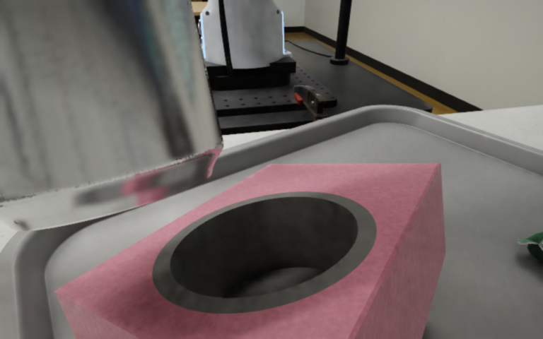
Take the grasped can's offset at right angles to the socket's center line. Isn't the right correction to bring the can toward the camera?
No

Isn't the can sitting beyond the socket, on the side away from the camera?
No

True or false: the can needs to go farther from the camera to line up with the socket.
True

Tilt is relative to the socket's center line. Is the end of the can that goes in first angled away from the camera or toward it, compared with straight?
toward

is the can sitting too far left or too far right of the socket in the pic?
too far left

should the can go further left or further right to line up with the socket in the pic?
further right

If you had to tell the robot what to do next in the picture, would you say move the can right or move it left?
I'd say move it right.
